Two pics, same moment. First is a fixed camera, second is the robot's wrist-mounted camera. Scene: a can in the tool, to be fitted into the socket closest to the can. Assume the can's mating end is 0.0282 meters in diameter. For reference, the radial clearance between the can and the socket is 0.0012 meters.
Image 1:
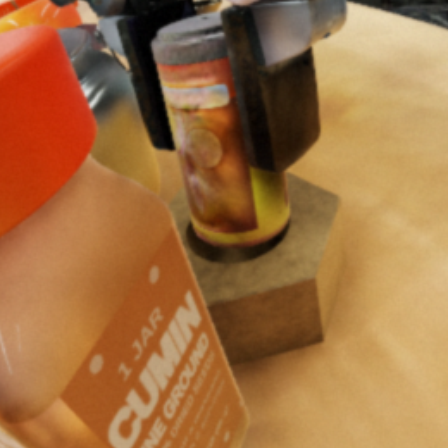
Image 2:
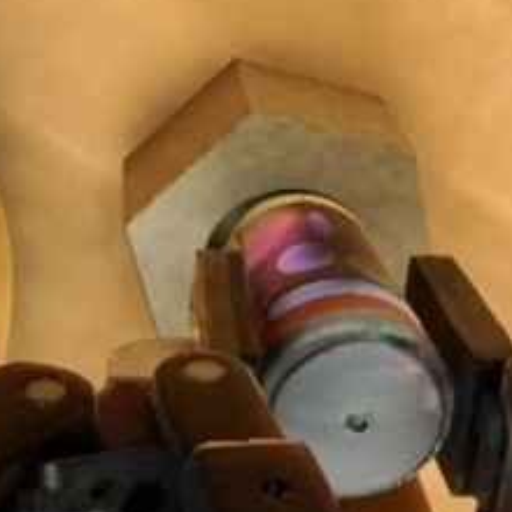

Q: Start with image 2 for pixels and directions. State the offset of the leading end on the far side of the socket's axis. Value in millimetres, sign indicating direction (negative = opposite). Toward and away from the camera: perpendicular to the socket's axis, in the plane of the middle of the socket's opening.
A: -0.4
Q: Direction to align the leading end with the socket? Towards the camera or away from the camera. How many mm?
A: 0.4 mm away
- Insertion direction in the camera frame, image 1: [0.28, 0.81, 0.51]
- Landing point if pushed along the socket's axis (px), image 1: (243, 224)
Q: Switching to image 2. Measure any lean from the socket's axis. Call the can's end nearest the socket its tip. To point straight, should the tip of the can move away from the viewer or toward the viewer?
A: toward
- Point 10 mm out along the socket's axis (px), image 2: (294, 292)
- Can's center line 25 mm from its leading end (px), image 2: (314, 323)
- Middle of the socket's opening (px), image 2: (287, 263)
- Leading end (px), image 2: (296, 262)
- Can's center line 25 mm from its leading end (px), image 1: (225, 140)
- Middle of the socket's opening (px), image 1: (237, 224)
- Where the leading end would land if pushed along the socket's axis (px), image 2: (295, 259)
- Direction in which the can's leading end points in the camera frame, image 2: [-0.03, -0.28, 0.96]
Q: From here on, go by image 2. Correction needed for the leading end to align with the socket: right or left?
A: Left
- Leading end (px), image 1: (242, 220)
